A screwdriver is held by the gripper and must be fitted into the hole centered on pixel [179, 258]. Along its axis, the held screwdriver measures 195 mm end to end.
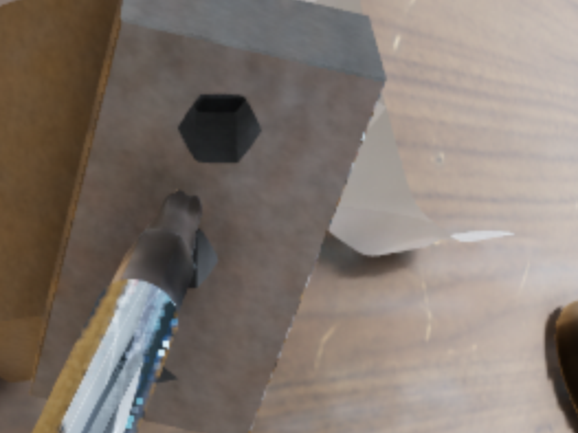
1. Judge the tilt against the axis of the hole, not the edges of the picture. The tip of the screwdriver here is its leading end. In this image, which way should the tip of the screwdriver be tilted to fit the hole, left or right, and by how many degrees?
Left, 11 degrees

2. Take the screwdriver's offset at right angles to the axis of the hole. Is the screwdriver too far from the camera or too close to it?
Too close to the camera, by 10.1 mm.

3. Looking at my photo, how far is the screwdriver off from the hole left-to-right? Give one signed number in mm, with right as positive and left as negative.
+0.6 mm
